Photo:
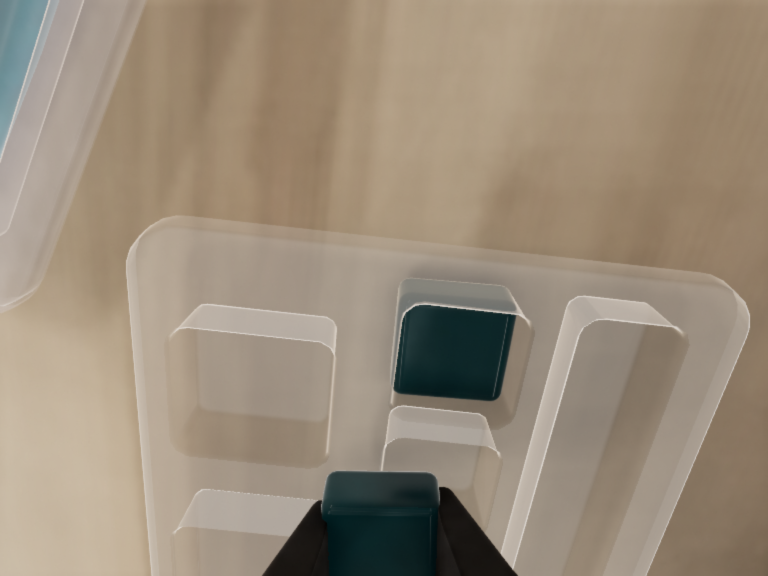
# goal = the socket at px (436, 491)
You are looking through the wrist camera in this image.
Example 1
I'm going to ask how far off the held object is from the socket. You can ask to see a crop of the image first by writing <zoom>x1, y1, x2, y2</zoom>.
<zoom>220, 226, 570, 576</zoom>
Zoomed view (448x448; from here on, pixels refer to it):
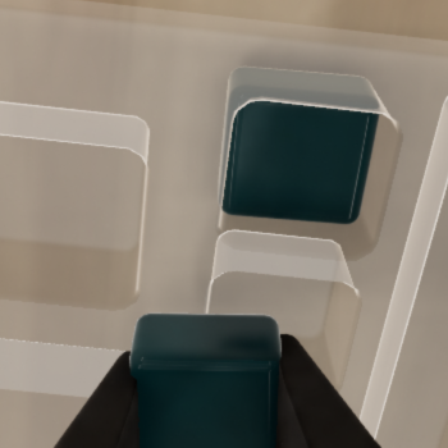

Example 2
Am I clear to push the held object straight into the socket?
No. Twist the held object 7.0° clockwise, as seen from its tail end. Shift the held object 10.3 mm to the right and 1.3 mm toward the viewer. Then guide it straight in.

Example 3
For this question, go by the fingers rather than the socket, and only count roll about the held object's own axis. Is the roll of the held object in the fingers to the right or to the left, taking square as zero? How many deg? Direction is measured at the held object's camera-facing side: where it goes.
0.5° left

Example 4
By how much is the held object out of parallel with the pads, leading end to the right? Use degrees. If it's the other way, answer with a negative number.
1.9
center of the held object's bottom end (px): [208, 361]
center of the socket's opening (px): [276, 339]
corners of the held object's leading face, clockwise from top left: [136, 306], [278, 308], [274, 413], [143, 411]
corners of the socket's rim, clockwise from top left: [211, 270], [365, 286], [335, 402], [195, 388]
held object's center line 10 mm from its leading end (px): [205, 417]
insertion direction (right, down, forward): [0.02, -0.41, 0.91]
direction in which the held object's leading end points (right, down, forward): [0.03, -0.40, 0.92]
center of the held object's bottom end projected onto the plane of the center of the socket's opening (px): [208, 346]
